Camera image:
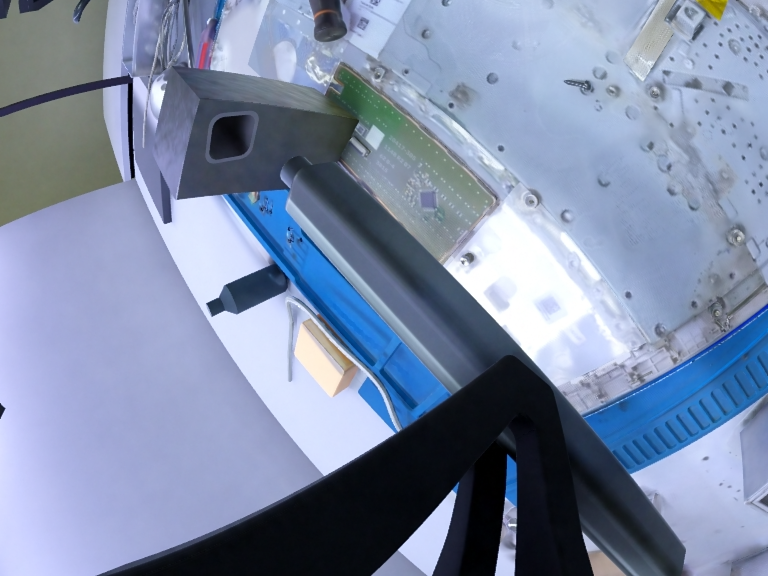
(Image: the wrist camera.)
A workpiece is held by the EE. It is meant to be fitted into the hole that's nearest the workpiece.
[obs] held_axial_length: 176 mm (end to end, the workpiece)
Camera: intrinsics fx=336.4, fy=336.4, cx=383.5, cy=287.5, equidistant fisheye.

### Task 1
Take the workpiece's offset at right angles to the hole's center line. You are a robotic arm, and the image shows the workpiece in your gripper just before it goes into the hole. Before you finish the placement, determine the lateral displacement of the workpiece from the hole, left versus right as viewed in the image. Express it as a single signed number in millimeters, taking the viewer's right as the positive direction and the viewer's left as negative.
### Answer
+8 mm
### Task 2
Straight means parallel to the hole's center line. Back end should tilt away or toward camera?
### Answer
toward
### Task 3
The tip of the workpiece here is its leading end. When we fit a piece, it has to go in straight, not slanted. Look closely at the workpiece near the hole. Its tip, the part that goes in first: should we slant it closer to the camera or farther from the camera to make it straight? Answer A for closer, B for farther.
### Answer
B
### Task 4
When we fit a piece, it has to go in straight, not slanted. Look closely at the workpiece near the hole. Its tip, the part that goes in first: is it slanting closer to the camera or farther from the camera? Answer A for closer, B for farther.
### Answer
A
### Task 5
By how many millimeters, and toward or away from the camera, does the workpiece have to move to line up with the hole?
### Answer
6 mm away from the camera.
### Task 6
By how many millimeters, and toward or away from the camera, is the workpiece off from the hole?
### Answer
6 mm toward the camera.
